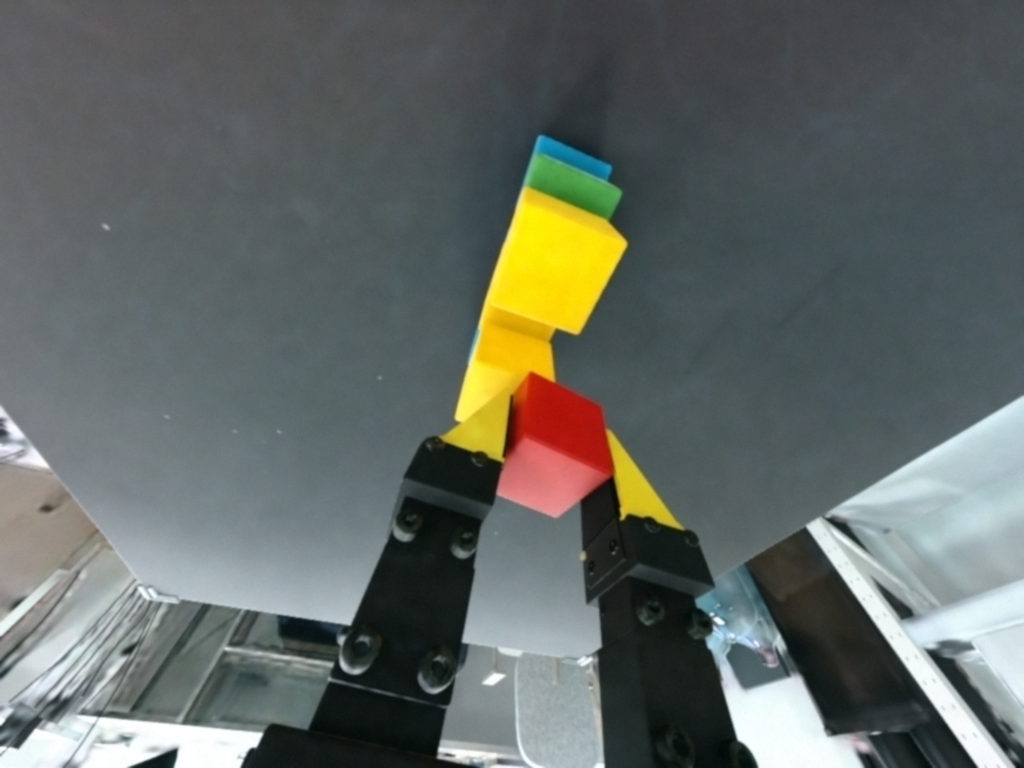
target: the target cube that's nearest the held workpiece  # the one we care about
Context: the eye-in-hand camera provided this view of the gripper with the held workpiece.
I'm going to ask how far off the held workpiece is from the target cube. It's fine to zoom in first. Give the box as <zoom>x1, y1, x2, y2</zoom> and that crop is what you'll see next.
<zoom>390, 240, 730, 580</zoom>
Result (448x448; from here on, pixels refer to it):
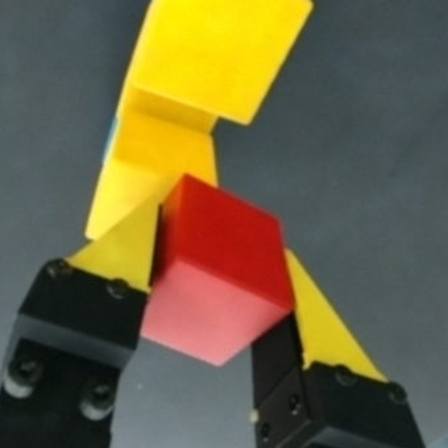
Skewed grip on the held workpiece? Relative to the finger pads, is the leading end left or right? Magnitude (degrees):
0°
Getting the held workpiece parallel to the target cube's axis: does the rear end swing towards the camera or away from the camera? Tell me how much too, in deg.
Towards, 2°
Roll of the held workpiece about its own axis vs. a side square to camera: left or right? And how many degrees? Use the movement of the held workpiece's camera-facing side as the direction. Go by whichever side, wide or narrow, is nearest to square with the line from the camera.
Right, 31°
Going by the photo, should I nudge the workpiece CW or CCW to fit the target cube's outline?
Nudge it 10° CCW.
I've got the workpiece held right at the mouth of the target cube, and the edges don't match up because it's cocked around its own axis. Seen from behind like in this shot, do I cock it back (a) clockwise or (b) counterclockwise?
b
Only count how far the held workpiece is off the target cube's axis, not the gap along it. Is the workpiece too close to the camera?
No.
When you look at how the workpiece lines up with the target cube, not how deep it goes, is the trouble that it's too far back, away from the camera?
Yes
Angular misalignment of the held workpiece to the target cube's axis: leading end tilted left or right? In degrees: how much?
Right, 3°
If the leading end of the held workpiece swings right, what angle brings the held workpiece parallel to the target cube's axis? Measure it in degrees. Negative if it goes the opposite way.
-3
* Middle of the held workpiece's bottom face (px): (203, 229)
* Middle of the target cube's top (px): (148, 215)
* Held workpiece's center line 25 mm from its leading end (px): (201, 301)
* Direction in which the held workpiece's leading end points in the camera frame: [0.09, -0.62, 0.78]
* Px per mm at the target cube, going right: 3.5
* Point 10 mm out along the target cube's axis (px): (146, 240)
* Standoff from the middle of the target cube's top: 2 mm
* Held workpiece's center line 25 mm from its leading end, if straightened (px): (208, 300)
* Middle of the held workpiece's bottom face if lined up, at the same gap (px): (148, 219)
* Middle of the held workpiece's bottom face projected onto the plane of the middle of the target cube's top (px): (203, 225)
